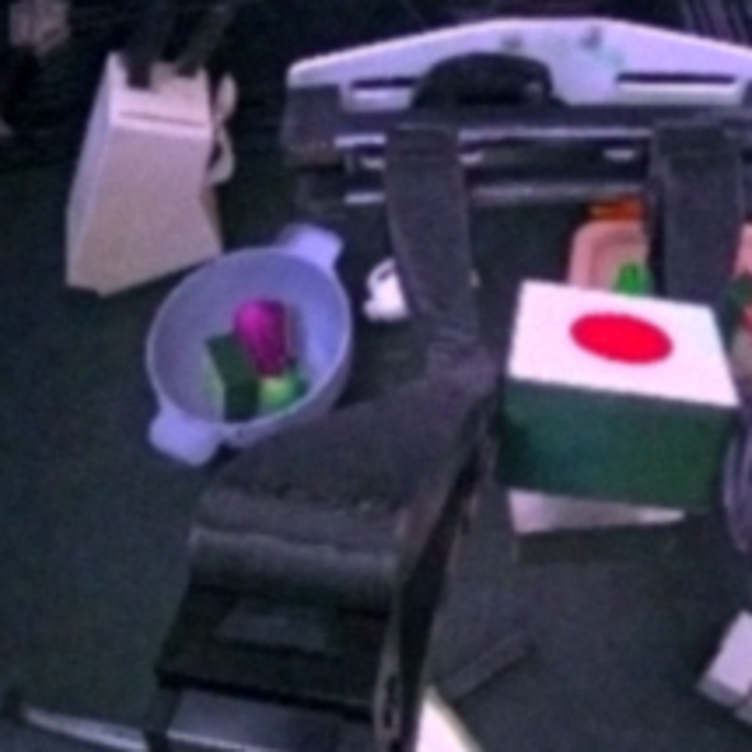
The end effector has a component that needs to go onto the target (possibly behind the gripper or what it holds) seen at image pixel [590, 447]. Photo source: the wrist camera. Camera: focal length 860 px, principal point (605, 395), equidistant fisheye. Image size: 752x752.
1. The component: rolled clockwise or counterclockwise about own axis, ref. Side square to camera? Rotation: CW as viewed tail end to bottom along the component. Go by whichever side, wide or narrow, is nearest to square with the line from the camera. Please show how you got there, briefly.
Across its bottom, its midline runs from (500, 427) to (699, 453)
Square to the camera, that would run from (502, 421) to (700, 460)
So it's rolled about 7° counterclockwise
Answer: Counterclockwise
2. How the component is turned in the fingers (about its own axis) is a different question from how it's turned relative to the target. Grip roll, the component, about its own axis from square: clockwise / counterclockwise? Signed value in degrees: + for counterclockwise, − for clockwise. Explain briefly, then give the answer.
Across its bottom, its midline runs from (500, 427) to (699, 453)
Square in the fingers, that would run from (500, 427) to (699, 453)
So it's rolled about 0°
Answer: 0
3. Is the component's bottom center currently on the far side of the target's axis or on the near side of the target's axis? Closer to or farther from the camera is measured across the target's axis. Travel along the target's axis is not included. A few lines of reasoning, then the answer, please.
Bottom at (601, 440), target at (590, 447)
Gap along the axis ≈ 27.4 mm
Pushed straight on, it lands at (590, 497)
Its miss has a component of 49.3 px to the near side
Scale that way ≈ 4.19 px/mm
Offset = 49.3 / 4.19 = 11.8 mm
Answer: Near side
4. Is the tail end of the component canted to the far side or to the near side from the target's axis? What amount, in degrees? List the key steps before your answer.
If it were straight, the component would be seen about 27° from end-on
It's seen about 57° from end-on
Its tail end leans 57 - 27 = 30° to the far side, so its bottom points to the near side
Answer: 30° to the far side
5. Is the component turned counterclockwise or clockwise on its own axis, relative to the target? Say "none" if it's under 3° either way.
Clockwise
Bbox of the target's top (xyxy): [499, 368, 688, 535]
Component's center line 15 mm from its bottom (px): (614, 370)
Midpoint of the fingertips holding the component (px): (611, 381)
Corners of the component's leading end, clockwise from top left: (508, 376), (689, 400), (711, 516), (490, 490)
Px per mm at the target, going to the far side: 4.1
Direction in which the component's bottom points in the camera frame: [-0.16, 0.85, 0.50]
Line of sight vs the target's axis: 26°
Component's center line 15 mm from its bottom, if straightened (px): (608, 401)
